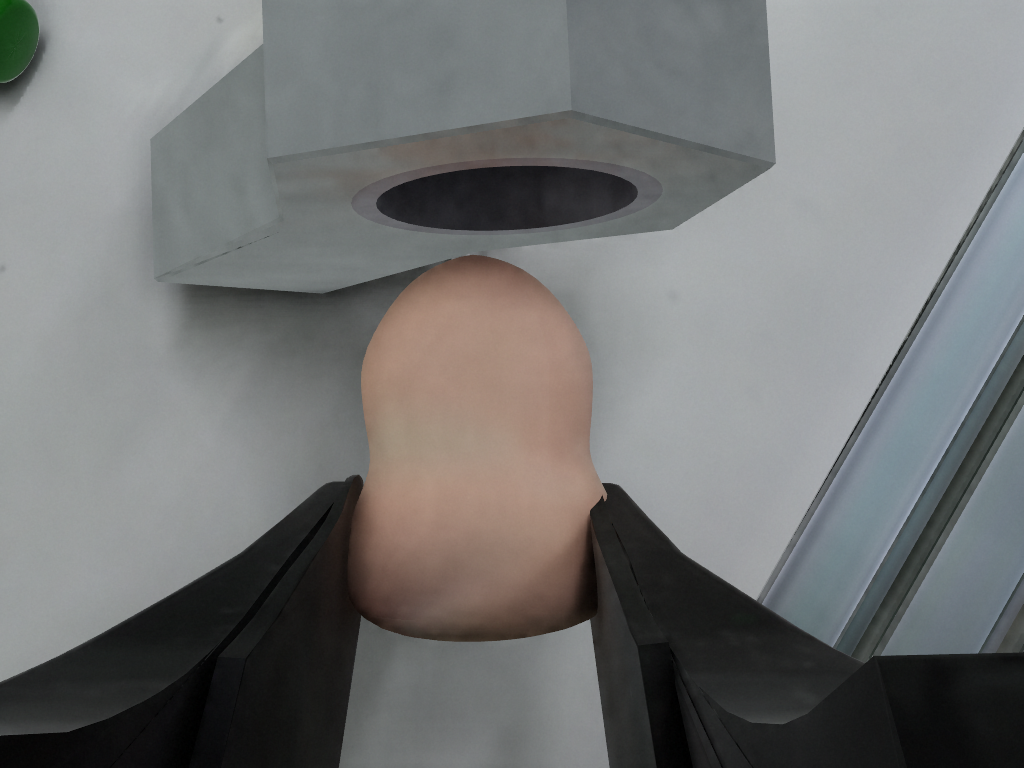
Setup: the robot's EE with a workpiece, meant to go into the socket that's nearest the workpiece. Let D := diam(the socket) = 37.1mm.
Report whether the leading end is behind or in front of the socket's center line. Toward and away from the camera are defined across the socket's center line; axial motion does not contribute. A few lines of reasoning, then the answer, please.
Leading end at (471, 254), socket at (507, 202)
Gap along the axis ≈ 6.1 mm
Pushed straight in, it lands at (470, 214)
Its miss has a component of 10.5 px away from the viewer
Scale that way ≈ 1.61 px/mm
Offset = 10.5 / 1.61 = 6.5 mm
So: behind
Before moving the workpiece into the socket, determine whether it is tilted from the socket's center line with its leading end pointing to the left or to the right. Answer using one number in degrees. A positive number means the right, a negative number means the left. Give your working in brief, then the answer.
Leading end at (471, 254)
50 mm back along its center line: (487, 593)
If it were straight, that would be at (486, 592)
The difference has a component of 1.2 px to the right
At about 6.84 px/mm, that's 1.2 / 6.84 = 0.2 mm
Its back end leans asin(0.2 / 50) = 0° that way
So: 0
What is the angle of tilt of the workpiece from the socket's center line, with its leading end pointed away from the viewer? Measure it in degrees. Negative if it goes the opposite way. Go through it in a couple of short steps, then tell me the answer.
If it were straight, the workpiece would be seen about 79° from end-on
It's seen about 79° from end-on
Its back end leans 79 - 79 = 0°
So: 0
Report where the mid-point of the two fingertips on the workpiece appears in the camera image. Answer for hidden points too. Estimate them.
(483, 471)
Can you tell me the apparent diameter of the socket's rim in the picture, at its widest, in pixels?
260 px
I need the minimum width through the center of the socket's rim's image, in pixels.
64 px
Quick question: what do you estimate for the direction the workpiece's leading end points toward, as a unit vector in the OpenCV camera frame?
[-0.05, -1.00, 0.06]
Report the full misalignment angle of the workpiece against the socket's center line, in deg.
1°
